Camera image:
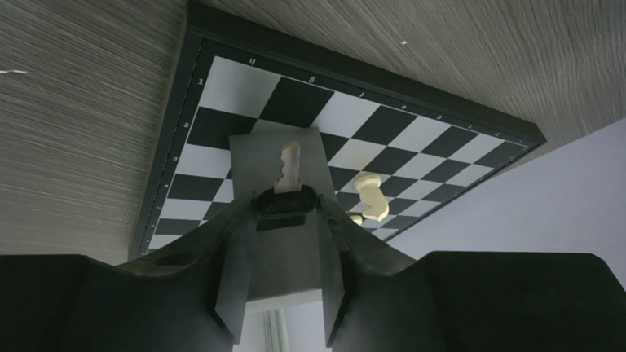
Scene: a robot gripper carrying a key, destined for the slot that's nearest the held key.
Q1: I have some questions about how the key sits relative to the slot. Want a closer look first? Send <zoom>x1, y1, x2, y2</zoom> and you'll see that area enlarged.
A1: <zoom>190, 70, 440, 320</zoom>
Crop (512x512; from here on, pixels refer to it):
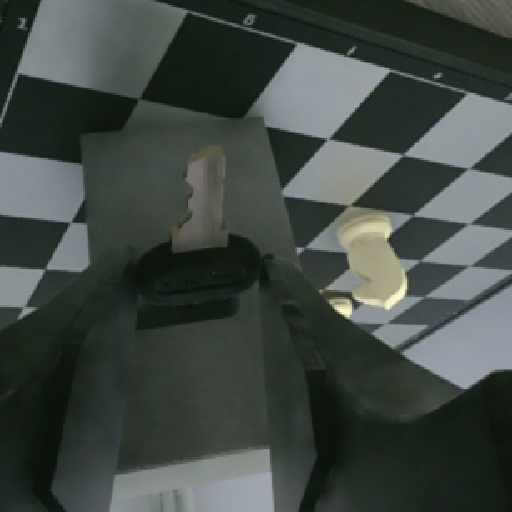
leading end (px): [198, 293]
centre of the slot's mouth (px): [181, 305]
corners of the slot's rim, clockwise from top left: [120, 296], [236, 280], [242, 315], [123, 332]
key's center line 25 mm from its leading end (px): [199, 252]
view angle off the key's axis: 19.1°
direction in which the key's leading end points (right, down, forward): [-0.08, 0.43, 0.90]
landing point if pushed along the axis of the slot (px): [198, 337]
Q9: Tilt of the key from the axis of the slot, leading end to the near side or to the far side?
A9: far side
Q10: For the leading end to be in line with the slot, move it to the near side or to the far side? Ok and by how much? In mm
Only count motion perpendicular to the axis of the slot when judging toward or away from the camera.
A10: 9 mm to the far side
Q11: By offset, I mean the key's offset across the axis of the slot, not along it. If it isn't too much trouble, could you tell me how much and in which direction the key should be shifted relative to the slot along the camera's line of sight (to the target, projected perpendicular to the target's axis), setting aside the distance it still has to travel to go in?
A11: 9 mm away from the camera
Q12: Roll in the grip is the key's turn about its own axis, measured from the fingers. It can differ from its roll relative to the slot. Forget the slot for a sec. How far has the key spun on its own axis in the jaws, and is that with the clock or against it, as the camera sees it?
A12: 9.4 degrees against the clock
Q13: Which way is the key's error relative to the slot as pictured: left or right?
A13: Right
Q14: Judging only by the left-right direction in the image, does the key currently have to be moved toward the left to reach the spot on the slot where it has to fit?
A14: Yes
